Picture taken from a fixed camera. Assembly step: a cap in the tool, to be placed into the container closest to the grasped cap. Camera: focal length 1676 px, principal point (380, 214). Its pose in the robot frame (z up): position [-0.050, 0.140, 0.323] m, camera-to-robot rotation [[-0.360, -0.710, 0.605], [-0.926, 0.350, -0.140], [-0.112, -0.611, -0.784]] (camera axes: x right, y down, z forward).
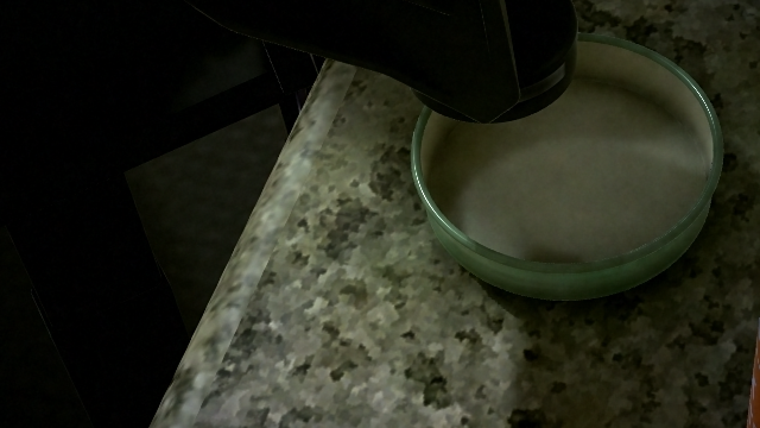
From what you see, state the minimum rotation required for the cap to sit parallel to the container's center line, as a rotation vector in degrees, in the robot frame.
[-2, -3, 0]
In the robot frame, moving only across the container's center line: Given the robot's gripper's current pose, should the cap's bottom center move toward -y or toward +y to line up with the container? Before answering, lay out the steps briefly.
Move to the right ≈ 16.3 mm, along [-0.37, -0.93, 0.00]
Move further from the camera ≈ -9.4 mm, along [0.93, -0.37, 0.00]
y: 16.3 × -0.93 + -9.4 × -0.37 = -11.7 mm
Answer: -y
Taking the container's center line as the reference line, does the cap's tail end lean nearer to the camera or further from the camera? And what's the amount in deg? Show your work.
If it were straight, the cap would be seen about 43° from end-on
It's seen about 46° from end-on
Its tail end leans 46 - 43 = 3° further from the camera, so its bottom points nearer to the camera
Answer: 3 deg further
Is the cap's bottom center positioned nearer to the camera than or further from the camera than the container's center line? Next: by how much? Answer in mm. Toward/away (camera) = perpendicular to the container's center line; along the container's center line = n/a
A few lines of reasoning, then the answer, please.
Bottom at (490, 63), container at (565, 143)
Gap along the axis ≈ 19.6 mm
Pushed straight in, it lands at (494, 118)
Its miss has a component of 30.0 px further from the camera
Scale that way ≈ 3.18 px/mm
Offset = 30.0 / 3.18 = 9.4 mm
Answer: 9.4 mm further
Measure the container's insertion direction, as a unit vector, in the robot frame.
[0.00, 0.00, -1.00]
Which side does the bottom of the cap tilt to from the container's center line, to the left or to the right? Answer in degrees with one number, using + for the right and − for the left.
-1
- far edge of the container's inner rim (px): (556, 37)
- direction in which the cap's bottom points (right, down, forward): [0.09, 0.66, 0.75]
